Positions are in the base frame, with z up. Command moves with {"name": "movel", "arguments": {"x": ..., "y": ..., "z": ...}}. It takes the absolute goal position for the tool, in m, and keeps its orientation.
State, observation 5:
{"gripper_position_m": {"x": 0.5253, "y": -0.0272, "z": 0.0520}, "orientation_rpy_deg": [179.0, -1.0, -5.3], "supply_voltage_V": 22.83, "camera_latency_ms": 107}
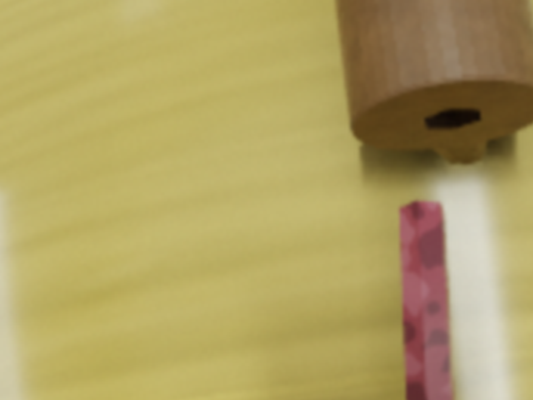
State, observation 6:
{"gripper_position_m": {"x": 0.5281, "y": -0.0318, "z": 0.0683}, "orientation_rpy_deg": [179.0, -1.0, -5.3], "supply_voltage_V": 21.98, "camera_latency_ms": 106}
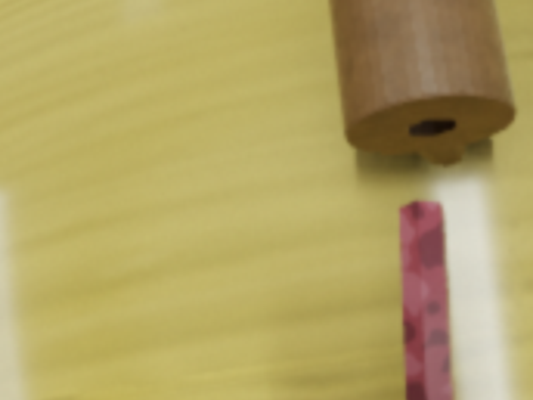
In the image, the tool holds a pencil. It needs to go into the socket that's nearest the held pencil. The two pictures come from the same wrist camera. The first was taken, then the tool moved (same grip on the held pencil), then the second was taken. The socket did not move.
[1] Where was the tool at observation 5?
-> {"x": 0.5253, "y": -0.0272, "z": 0.0520}

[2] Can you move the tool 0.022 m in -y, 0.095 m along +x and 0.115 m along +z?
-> {"name": "movel", "arguments": {"x": 0.6231, "y": -0.0538, "z": 0.1833}}
